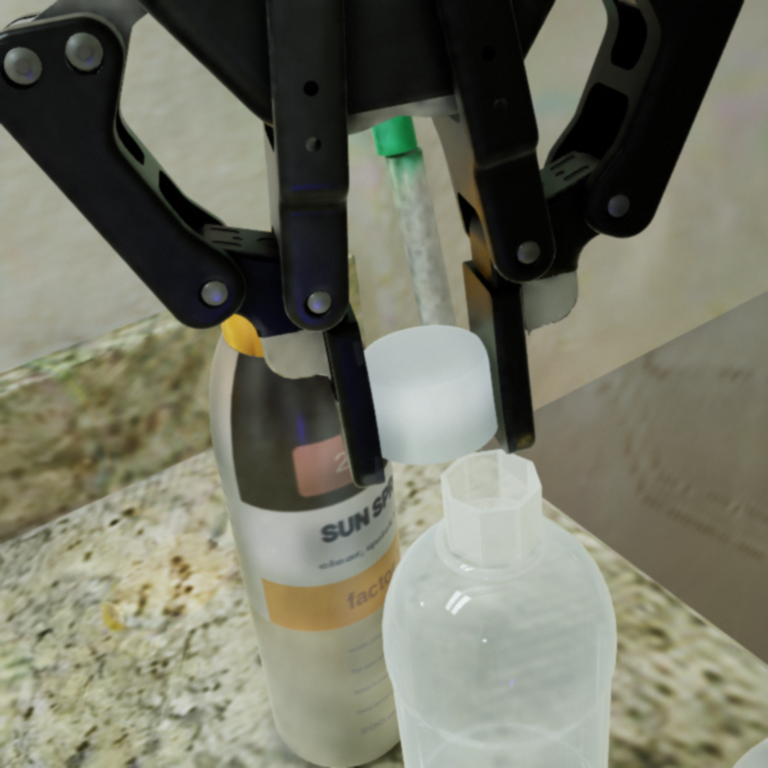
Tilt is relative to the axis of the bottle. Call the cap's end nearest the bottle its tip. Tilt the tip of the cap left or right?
Left
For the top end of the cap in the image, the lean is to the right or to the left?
left
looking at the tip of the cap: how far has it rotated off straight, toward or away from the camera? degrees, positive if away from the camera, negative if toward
-6°
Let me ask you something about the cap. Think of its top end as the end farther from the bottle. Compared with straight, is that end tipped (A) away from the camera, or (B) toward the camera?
A
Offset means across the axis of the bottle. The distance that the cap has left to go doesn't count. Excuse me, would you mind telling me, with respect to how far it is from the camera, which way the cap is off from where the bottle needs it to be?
Too near the camera
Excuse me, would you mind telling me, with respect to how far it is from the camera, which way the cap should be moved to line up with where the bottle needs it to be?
Farther from the camera
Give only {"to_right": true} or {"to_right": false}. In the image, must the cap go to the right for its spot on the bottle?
{"to_right": true}
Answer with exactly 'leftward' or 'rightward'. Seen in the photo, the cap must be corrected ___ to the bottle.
rightward
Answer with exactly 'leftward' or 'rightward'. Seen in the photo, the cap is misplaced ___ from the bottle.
leftward
